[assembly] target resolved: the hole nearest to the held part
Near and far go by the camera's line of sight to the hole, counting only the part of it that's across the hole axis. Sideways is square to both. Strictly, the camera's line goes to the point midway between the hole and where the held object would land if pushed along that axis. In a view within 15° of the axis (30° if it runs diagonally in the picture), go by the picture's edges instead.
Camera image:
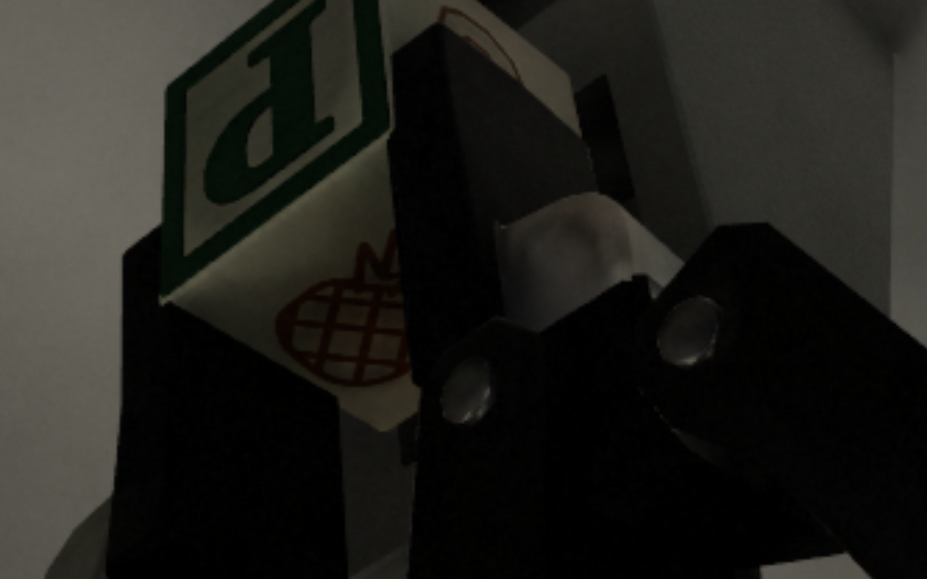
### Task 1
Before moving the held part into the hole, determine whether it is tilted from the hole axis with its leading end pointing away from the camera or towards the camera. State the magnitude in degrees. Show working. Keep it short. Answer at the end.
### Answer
Leading end at [482, 251]
20 mm back along its center line: [341, 155]
If it were straight, that would be at [343, 154]
The difference has a component of 1.4 px away from the camera
At about 5.6 px/mm, that's 1.4 / 5.6 = 0.2 mm
Its tail end leans asin(0.2 / 20) = 1° that way, so its leading end points towards the camera
Answer: Towards, 1°

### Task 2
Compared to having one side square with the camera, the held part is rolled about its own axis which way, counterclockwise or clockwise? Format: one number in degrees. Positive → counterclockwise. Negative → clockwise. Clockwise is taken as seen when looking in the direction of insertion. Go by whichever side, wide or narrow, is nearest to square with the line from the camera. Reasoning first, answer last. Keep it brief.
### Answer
Across its leading end, its midline runs from [377, 324] to [593, 174]
Square to the camera, that would run from [399, 373] to [564, 131]
So it's rolled about 33° clockwise
Answer: -33

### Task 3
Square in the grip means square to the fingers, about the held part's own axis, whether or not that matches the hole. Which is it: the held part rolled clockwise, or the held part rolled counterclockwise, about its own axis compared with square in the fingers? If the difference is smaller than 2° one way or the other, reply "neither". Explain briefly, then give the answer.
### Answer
Across its leading end, its midline runs from [377, 324] to [593, 174]
Square in the fingers, that would run from [377, 324] to [593, 174]
So it's rolled about 0°
Answer: neither

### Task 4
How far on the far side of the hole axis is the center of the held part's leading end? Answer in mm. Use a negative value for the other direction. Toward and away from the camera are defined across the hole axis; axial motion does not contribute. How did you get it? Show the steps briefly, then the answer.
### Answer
Leading end at [482, 251], hole at [507, 264]
Gap along the axis ≈ 6.1 mm
Pushed straight in, it lands at [520, 278]
Its miss has a component of 19.4 px towards the camera
Scale that way ≈ 5.93 px/mm
Offset = 19.4 / 5.93 = 3.3 mm
Answer: -3.3
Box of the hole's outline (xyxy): [379, 71, 661, 469]
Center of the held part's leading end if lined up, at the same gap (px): [469, 237]
